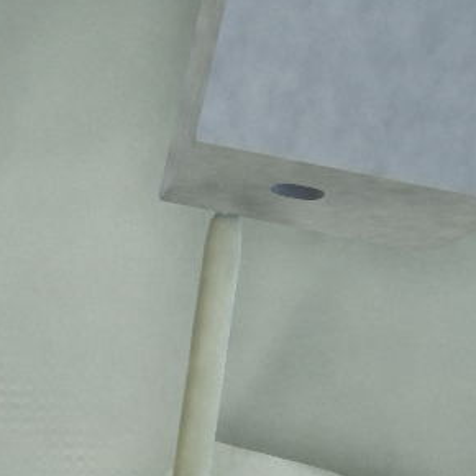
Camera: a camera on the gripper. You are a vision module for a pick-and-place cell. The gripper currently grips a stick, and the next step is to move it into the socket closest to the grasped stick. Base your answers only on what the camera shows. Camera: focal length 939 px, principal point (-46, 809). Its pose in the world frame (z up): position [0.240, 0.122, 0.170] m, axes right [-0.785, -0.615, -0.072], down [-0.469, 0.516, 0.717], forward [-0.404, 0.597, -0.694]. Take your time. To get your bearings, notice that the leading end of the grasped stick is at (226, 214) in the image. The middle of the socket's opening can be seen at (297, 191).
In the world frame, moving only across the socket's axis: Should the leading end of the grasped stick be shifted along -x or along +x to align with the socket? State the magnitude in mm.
5.1 mm -x
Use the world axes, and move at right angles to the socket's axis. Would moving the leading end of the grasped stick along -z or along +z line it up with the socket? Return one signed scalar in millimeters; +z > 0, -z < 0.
+2.9
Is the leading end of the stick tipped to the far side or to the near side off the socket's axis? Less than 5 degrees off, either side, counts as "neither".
Near side
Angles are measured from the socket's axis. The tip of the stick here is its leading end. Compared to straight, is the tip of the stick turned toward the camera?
Yes
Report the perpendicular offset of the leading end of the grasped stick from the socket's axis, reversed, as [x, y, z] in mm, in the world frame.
[-5.1, -4.3, 2.9]
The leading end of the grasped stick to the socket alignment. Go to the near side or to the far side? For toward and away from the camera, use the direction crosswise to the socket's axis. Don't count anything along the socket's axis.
Near side
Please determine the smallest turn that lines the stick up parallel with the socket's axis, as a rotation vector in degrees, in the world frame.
[9, 10, -9]
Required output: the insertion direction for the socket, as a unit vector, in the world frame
[0.44, -0.80, -0.41]
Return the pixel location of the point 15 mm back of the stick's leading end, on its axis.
(207, 356)
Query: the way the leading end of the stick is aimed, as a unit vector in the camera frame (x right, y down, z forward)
[0.00, -0.83, -0.56]
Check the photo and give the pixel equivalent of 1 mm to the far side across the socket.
2.7
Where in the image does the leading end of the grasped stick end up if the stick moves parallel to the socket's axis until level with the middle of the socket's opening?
(233, 186)
